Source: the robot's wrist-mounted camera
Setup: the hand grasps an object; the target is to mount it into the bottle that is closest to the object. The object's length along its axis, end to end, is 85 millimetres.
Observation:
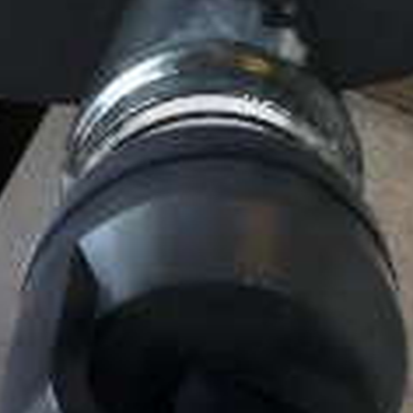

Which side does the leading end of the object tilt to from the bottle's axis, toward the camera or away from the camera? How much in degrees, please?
Away, 0.1 degrees

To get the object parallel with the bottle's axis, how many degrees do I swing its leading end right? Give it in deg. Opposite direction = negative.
+2.0

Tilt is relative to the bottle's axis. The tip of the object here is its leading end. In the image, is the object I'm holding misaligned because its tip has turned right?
No

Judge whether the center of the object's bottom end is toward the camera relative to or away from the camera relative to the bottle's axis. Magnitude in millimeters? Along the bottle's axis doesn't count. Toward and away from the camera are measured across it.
Toward, 3.3 mm

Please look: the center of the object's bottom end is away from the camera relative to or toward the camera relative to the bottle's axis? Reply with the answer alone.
Toward

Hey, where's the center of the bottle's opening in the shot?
(210, 223)

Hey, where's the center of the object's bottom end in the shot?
(209, 238)

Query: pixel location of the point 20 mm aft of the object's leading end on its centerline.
(209, 290)

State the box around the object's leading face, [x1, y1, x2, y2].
[68, 108, 347, 359]

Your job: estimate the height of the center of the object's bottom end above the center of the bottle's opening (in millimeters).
12.5 mm

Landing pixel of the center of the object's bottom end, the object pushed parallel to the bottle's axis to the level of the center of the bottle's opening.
(210, 211)
